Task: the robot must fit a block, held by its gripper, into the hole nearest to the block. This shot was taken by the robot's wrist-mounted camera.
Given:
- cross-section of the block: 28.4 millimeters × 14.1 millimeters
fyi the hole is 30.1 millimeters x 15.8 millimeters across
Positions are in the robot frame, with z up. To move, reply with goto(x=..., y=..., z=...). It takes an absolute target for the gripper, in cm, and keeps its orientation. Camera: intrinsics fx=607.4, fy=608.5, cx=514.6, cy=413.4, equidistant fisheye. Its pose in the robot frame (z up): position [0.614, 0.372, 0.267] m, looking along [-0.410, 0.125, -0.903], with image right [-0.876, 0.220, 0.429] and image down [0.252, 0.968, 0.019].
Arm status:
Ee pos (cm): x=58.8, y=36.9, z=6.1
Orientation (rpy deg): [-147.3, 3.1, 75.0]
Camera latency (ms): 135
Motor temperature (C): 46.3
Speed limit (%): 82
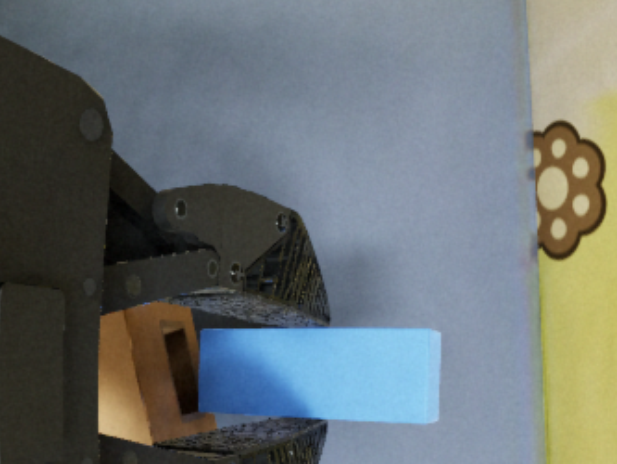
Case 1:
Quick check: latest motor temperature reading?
46.3 C

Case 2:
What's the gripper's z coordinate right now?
6.1

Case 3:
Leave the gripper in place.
goto(x=58.8, y=36.9, z=6.1)
